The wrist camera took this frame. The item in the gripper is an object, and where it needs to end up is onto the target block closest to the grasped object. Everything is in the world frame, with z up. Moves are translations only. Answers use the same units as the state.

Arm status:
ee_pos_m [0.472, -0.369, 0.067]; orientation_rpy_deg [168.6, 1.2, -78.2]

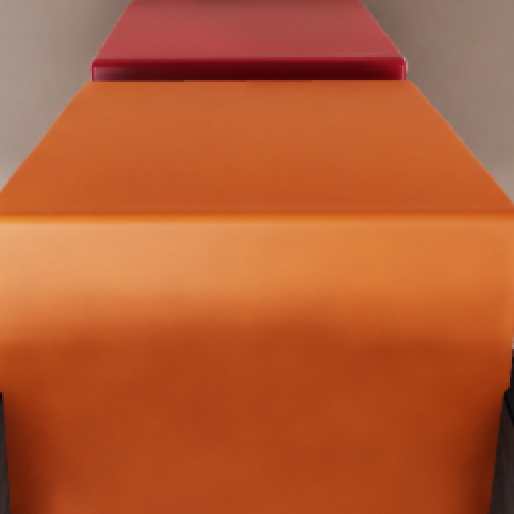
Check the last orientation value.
[168.6, 1.2, -78.2]

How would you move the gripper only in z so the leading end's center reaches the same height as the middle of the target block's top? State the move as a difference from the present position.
[0.000, 0.000, -0.003]

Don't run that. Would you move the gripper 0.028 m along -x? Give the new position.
[0.444, -0.369, 0.067]
